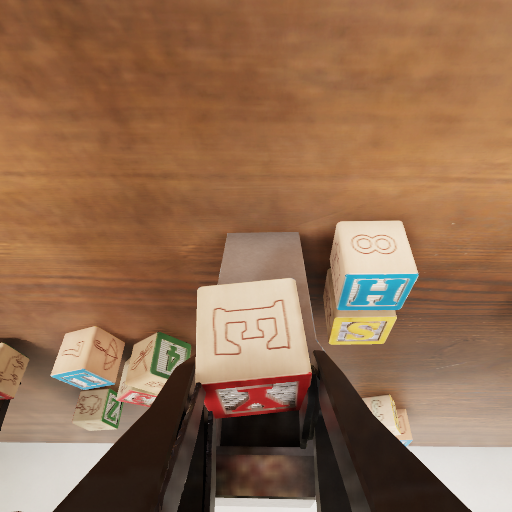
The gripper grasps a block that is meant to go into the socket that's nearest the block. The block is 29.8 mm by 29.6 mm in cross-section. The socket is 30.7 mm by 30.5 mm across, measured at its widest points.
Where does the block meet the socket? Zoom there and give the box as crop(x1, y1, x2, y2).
crop(160, 290, 380, 510)
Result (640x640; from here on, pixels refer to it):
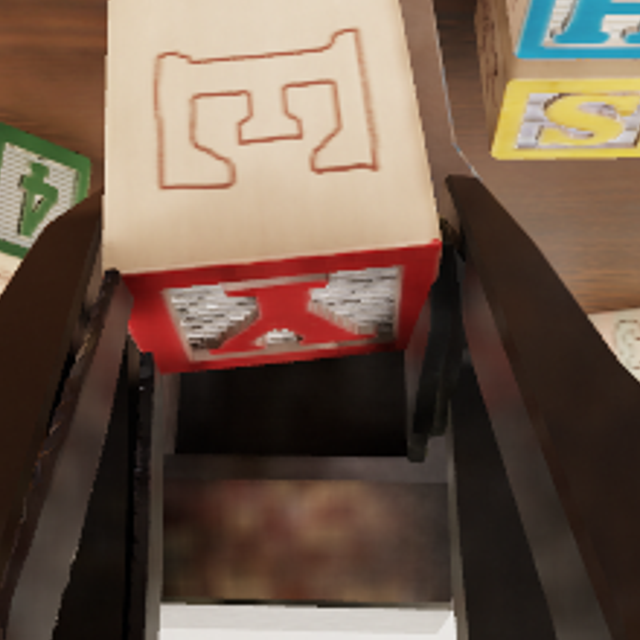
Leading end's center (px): x=278, y=228
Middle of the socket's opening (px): x=291, y=313
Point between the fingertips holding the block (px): x=296, y=219
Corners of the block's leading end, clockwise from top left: x=149, y=124, x=387, y=100, x=427, y=349, x=151, y=377
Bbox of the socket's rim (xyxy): [151, 190, 429, 458]
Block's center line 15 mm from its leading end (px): x=269, y=172
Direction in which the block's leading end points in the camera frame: [0.06, 0.62, 0.78]
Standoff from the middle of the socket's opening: 10 mm
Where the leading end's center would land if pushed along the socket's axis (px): x=282, y=259
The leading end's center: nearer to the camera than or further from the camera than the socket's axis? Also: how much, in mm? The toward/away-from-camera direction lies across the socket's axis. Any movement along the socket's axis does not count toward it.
Further, 7 mm
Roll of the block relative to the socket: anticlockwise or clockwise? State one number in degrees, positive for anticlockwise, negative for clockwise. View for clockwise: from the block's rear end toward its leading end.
6
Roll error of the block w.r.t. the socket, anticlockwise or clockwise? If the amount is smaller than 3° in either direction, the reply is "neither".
Anticlockwise
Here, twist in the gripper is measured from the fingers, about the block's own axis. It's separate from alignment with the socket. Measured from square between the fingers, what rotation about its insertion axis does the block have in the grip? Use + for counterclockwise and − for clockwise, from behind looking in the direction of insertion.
6°
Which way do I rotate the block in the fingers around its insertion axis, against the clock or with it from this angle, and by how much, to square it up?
With the clock, 6°
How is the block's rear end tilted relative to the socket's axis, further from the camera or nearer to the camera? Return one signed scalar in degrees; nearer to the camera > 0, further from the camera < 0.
0
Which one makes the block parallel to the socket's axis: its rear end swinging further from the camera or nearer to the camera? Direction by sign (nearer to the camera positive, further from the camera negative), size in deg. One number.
0
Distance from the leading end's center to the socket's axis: 7 mm
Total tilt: 1°
